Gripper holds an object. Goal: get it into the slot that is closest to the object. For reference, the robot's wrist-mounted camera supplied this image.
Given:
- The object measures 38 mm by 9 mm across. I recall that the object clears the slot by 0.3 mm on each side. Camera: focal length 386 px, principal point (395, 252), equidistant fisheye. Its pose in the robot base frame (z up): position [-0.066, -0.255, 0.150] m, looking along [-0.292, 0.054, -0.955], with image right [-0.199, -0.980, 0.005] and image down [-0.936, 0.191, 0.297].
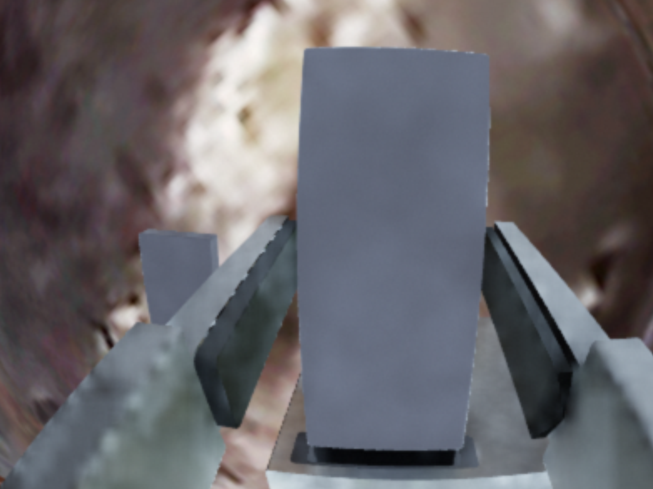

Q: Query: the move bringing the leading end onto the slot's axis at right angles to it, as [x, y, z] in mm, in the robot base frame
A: [0.0, 0.1, 0.6]

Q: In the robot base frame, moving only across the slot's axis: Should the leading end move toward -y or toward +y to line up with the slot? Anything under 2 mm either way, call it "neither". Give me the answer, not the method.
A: neither

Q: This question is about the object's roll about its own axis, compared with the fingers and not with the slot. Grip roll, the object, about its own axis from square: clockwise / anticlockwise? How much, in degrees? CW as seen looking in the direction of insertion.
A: Anticlockwise, 1°

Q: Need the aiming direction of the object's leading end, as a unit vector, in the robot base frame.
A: [-0.96, 0.23, 0.13]

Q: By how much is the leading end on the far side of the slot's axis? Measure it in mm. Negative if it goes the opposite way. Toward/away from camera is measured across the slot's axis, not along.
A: 0.6

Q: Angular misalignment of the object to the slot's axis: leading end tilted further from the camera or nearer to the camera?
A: Nearer

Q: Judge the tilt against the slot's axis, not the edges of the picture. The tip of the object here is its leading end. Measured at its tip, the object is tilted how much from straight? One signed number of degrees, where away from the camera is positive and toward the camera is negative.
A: -8°

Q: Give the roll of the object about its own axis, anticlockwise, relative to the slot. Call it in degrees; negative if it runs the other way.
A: 1

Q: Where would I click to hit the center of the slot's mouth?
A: (384, 452)

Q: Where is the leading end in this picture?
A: (385, 440)

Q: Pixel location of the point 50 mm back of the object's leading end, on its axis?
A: (390, 241)

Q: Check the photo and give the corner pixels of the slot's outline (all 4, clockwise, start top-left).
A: (312, 435), (457, 439), (462, 465), (306, 461)

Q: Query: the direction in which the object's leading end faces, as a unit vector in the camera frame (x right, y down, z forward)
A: [-0.03, 0.99, 0.17]

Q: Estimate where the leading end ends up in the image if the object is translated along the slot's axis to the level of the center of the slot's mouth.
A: (385, 450)
